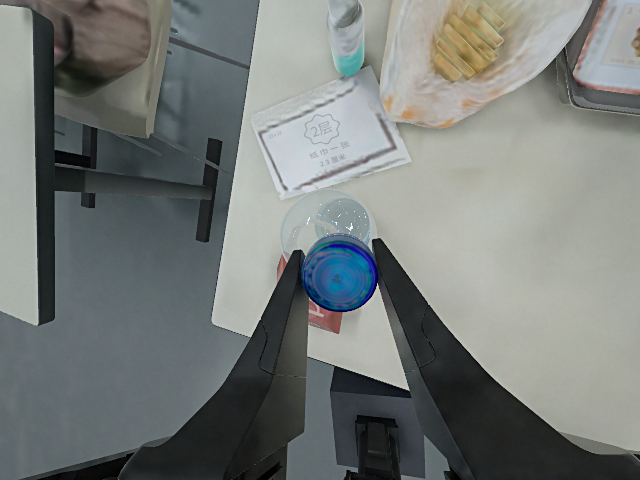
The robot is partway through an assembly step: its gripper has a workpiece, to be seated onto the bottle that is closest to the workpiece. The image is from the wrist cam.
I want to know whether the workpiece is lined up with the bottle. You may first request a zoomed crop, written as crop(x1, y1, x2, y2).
crop(250, 190, 430, 370)
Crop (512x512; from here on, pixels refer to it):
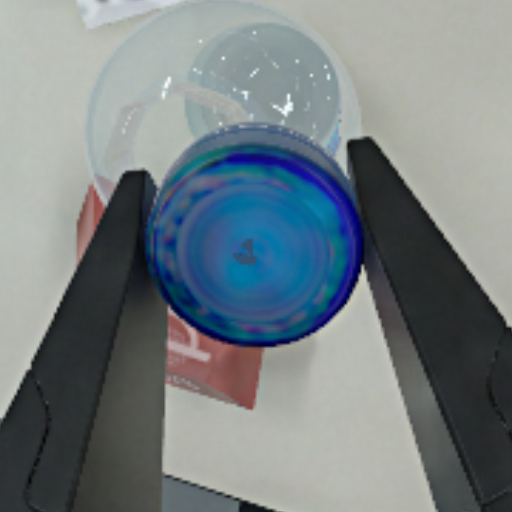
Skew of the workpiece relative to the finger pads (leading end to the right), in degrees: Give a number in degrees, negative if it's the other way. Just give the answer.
-0.3
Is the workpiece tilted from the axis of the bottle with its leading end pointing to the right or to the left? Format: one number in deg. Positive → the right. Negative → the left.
-4.6
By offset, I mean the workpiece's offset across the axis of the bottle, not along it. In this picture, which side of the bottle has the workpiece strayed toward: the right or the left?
It has strayed toward the right.
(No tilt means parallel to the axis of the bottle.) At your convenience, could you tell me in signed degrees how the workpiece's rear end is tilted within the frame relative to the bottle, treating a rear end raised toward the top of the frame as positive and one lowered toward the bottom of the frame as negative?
-5.5°
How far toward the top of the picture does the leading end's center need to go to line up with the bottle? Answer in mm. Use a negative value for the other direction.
7.4
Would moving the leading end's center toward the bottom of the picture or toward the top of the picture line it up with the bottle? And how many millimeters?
7.4 mm up
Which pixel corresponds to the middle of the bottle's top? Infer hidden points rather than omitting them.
(176, 162)
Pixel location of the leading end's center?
(255, 215)
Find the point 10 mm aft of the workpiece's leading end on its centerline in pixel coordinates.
(253, 239)
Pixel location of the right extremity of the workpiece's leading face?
(354, 217)
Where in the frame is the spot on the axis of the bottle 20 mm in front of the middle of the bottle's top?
(144, 187)
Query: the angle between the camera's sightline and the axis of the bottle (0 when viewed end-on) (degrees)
17.3
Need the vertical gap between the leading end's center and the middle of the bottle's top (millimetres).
5.0
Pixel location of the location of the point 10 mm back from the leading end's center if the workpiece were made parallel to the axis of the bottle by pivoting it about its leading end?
(248, 232)
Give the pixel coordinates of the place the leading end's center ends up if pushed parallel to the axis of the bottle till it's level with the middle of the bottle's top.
(258, 207)
